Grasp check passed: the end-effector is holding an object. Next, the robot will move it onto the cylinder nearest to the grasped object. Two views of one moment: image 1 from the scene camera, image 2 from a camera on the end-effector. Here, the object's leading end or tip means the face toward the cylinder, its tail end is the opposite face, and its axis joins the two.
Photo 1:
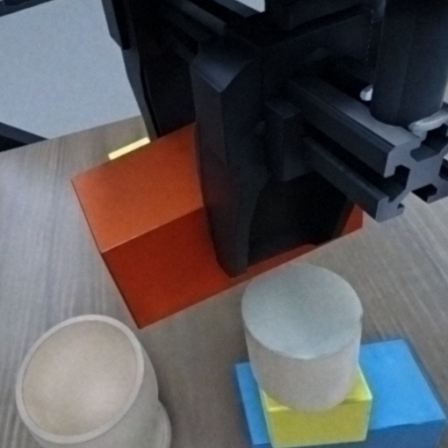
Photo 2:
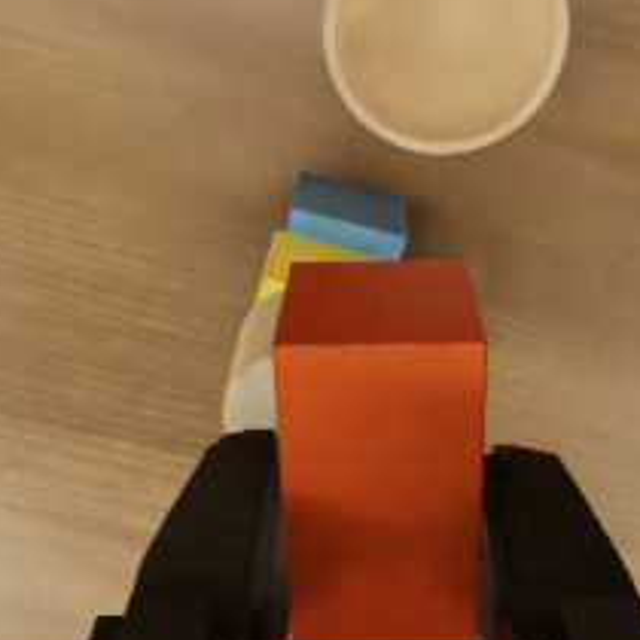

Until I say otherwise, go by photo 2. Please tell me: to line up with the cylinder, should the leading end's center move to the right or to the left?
left

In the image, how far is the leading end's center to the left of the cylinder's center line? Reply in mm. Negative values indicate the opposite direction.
-15.7

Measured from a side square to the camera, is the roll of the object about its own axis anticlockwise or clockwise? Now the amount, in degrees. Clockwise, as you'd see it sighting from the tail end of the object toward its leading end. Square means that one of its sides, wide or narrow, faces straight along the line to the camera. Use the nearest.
clockwise, 1°

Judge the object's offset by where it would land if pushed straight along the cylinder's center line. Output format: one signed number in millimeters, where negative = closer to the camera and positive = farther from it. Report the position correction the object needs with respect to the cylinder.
12.1

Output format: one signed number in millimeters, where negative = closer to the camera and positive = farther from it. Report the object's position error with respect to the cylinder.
-12.1

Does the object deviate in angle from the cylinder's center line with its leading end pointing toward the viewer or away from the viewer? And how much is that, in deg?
away, 1°

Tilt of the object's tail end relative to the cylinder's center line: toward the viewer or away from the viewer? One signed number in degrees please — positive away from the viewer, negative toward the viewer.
-1
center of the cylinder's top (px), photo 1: (298, 306)
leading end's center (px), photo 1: (224, 240)
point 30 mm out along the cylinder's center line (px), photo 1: (295, 228)
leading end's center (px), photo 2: (381, 420)
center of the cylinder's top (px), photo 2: (296, 419)
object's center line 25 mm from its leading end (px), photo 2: (383, 509)
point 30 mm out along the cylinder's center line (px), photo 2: (283, 519)
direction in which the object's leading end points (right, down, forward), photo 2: [0.00, -0.42, 0.91]
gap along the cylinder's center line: 16.5 mm
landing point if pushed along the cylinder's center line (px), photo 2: (381, 371)
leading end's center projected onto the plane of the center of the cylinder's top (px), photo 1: (231, 278)

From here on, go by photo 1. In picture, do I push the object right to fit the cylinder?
Yes
